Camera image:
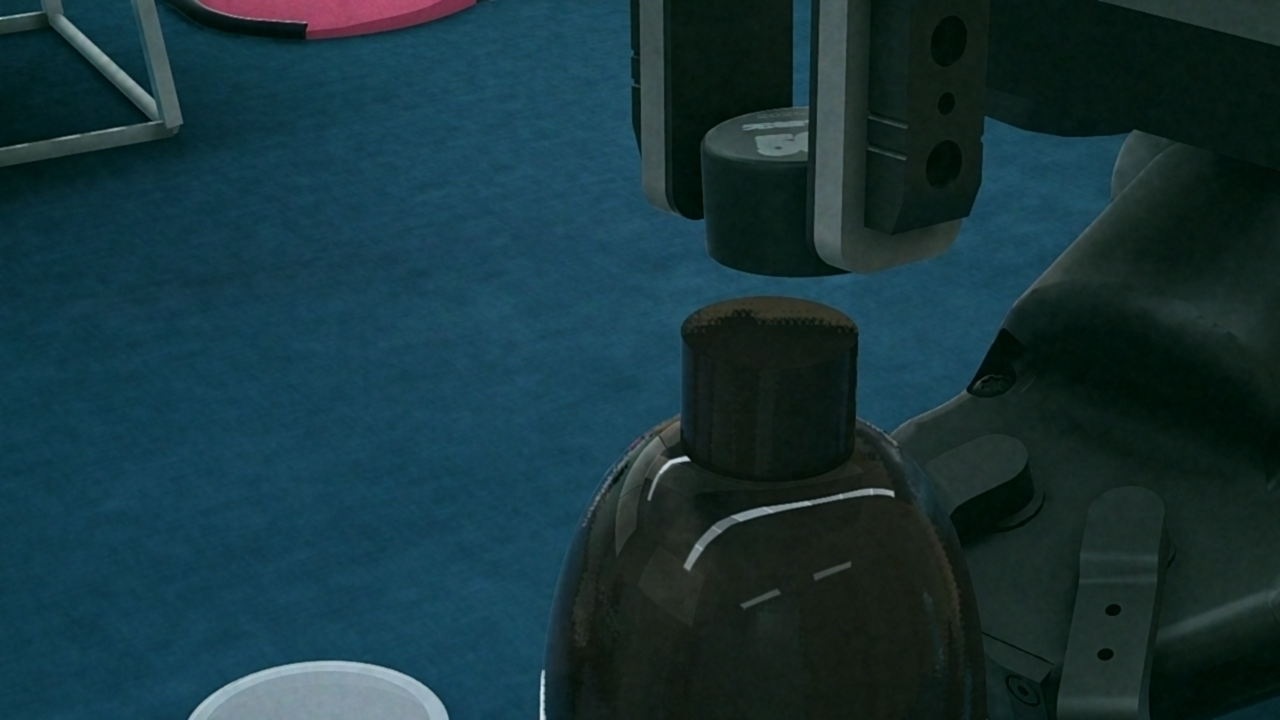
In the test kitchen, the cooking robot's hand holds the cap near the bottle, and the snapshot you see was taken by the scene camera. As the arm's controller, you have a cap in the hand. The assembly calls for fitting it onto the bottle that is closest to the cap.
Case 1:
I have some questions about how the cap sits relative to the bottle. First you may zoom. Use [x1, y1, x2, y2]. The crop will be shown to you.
[530, 60, 1010, 540]
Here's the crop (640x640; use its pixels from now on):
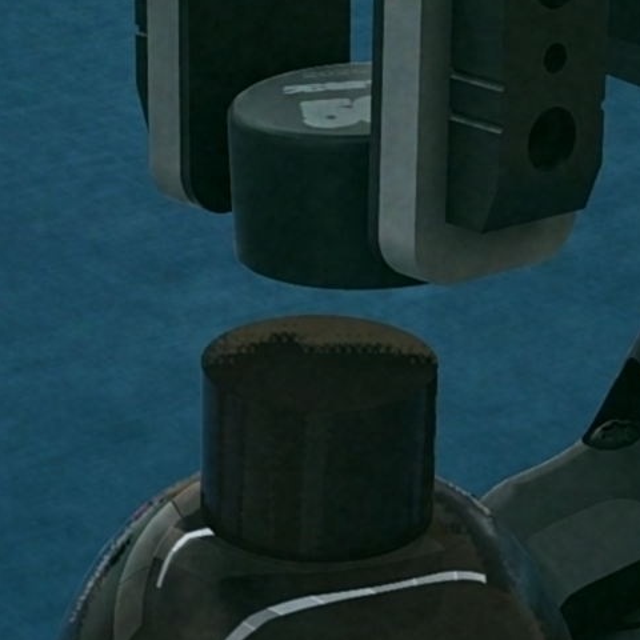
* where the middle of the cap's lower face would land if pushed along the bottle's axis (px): (369, 326)

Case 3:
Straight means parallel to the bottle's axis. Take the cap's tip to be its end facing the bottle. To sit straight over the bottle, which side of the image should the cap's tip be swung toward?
Left

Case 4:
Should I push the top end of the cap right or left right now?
Right

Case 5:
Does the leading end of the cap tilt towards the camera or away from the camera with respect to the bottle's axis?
towards

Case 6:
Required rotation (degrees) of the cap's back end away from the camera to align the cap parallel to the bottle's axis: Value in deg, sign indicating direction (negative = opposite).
-4
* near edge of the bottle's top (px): (317, 412)
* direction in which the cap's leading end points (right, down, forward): [0.06, 0.93, 0.36]

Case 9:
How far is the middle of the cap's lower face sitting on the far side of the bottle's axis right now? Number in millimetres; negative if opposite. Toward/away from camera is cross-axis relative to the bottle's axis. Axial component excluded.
9
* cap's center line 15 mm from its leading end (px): (365, 104)
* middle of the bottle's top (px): (319, 361)
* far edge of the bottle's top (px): (320, 312)
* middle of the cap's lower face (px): (371, 245)
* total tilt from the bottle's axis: 5°
